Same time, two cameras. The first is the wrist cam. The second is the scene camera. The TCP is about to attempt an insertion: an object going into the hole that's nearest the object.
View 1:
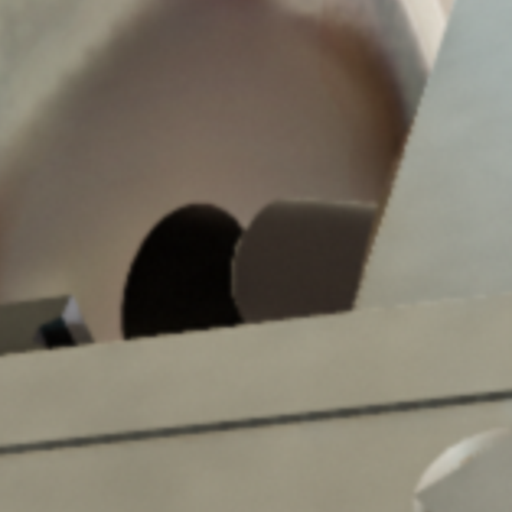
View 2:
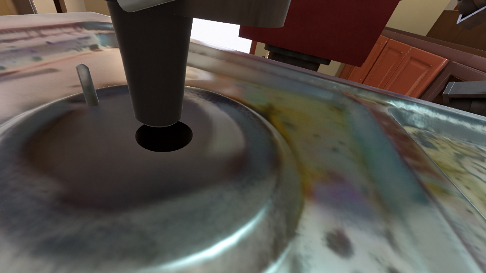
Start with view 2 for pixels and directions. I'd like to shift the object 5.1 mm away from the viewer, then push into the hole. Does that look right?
Yes. It's already straight, so go ahead.
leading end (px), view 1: (275, 268)
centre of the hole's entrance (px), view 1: (192, 303)
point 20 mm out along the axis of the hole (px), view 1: (342, 329)
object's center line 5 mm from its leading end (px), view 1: (313, 275)
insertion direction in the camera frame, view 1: [-0.80, -0.11, 0.60]
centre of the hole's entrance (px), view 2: (165, 134)
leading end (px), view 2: (159, 115)
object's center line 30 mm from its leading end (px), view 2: (154, 14)
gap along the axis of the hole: 12.0 mm
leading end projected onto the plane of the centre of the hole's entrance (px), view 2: (160, 142)
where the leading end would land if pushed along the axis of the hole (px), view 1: (187, 254)
